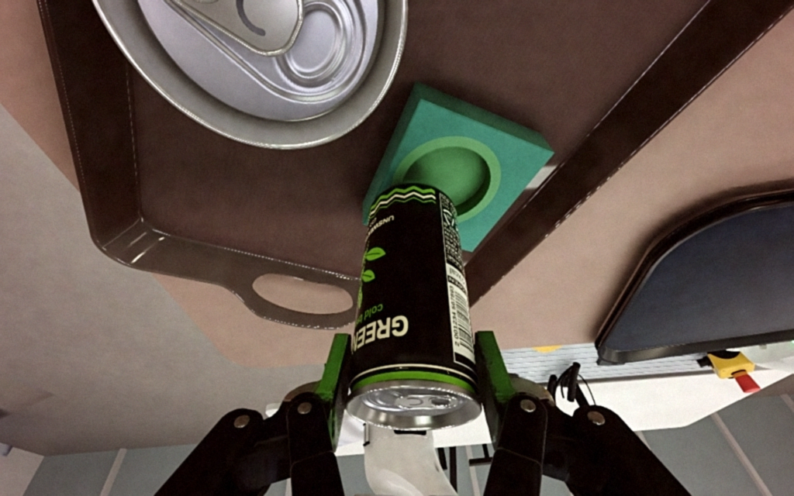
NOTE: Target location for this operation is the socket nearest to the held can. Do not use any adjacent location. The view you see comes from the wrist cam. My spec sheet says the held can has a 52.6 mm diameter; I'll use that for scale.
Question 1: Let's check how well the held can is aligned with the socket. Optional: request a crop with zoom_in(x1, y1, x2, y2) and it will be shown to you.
zoom_in(190, 0, 650, 460)
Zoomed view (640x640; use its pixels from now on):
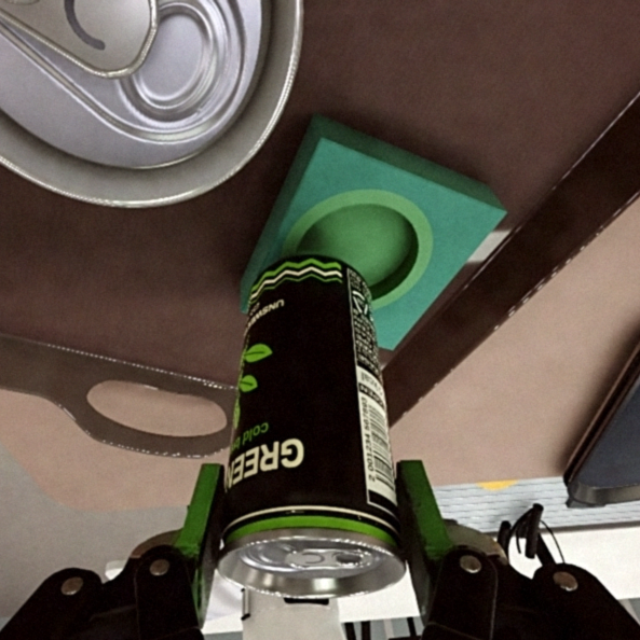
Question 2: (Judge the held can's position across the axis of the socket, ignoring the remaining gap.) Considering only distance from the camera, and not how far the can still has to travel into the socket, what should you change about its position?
Move it closer to the camera
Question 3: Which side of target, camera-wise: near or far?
Far.
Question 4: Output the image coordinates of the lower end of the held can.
[309, 289]
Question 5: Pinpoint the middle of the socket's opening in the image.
[356, 259]
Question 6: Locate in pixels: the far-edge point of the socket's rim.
[363, 303]
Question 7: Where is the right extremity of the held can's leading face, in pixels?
[358, 281]
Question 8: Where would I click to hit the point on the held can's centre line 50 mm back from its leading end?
[309, 376]
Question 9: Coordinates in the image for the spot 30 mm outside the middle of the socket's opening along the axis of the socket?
[369, 304]
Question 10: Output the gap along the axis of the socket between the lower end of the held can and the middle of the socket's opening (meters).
0.0060 m
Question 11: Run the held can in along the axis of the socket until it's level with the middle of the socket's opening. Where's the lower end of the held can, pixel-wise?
[308, 280]
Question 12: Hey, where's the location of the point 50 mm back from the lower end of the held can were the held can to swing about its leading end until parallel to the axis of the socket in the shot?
[323, 375]
